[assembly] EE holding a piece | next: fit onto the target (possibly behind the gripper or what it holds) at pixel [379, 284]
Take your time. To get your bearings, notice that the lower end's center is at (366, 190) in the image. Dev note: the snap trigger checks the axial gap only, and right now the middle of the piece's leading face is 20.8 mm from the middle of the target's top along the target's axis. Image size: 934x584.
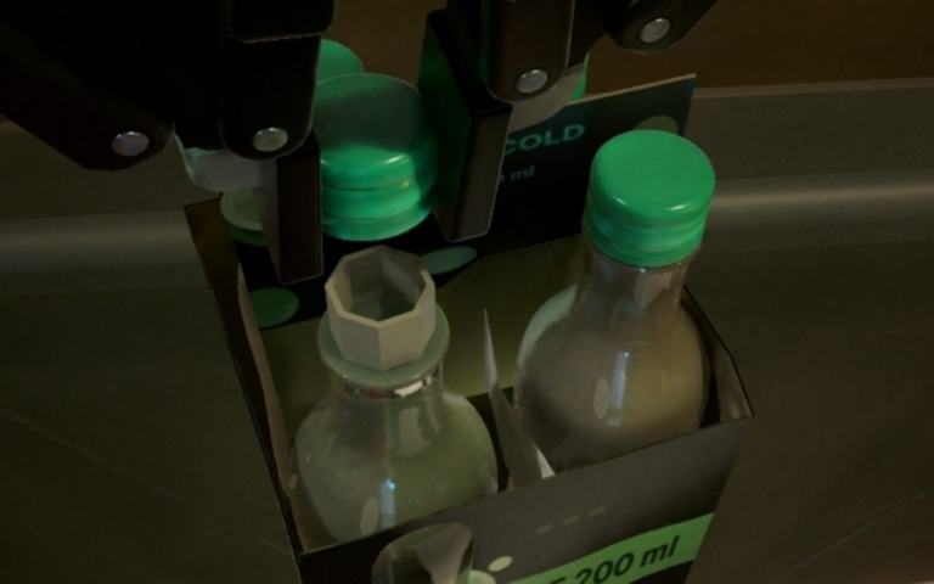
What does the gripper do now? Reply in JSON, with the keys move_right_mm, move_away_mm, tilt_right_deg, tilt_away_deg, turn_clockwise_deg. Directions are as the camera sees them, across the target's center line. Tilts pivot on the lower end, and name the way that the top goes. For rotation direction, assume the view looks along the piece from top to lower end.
{"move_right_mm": 1.4, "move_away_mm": -4.0, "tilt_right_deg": 1, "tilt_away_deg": -2, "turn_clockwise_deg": 0}
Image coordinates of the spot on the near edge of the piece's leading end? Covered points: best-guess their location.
(369, 242)
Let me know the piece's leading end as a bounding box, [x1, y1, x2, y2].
[293, 142, 439, 242]
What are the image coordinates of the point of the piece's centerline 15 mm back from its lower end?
(360, 123)
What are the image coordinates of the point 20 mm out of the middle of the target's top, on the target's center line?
(375, 209)
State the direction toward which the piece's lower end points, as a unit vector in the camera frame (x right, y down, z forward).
[-0.01, 0.67, 0.75]
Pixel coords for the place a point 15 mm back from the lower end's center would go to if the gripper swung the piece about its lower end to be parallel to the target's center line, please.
(361, 125)
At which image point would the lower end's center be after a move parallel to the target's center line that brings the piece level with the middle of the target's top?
(371, 269)
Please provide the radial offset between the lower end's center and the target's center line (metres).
0.004 m
